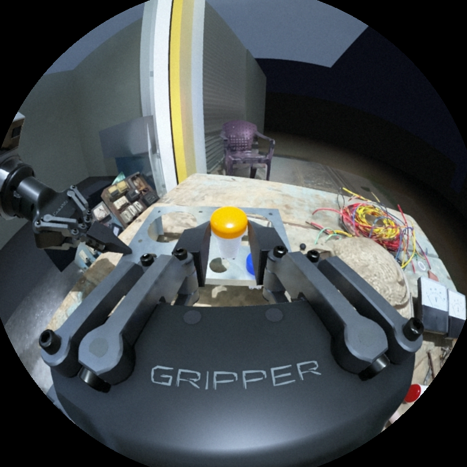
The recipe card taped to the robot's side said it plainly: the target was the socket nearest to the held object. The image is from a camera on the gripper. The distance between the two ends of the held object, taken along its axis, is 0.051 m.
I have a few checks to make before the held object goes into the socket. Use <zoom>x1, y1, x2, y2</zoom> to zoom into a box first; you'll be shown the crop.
<zoom>160, 180, 290, 310</zoom>
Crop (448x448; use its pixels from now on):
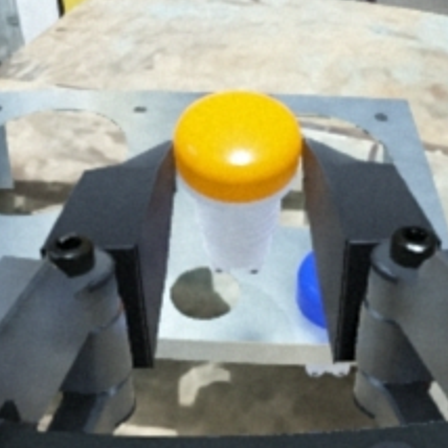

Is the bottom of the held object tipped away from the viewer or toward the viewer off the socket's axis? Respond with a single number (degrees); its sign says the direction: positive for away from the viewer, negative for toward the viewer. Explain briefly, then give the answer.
Bottom at (237, 259)
50 mm back along its center line: (237, 123)
If it were straight, that would be at (236, 100)
The difference has a component of 20.8 px toward the viewer
At about 2.55 px/mm, that's 20.8 / 2.55 = 8.2 mm
Its top leans asin(8.2 / 50) = 9° that way, so its bottom points away from the viewer
Final answer: 9

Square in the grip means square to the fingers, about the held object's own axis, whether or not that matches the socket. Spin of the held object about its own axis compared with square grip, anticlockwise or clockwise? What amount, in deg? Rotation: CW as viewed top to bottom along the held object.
3 degrees clockwise

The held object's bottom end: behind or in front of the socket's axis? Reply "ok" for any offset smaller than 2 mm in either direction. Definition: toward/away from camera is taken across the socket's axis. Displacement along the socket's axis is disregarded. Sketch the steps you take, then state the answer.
Bottom at (237, 259), socket at (204, 292)
Gap along the axis ≈ 20.2 mm
Pushed straight in, it lands at (237, 305)
Its miss has a component of 14.6 px toward the viewer
Scale that way ≈ 2.58 px/mm
Offset = 14.6 / 2.58 = 5.7 mm
Final answer: in front

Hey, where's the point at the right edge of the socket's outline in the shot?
(240, 290)

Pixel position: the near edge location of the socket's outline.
(205, 320)

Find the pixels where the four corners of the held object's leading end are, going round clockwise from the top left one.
(212, 241), (262, 242), (262, 277), (210, 276)

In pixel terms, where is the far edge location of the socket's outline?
(204, 265)

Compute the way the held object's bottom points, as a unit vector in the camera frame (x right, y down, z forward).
[-0.02, 0.66, 0.76]

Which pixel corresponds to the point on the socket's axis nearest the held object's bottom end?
(201, 245)
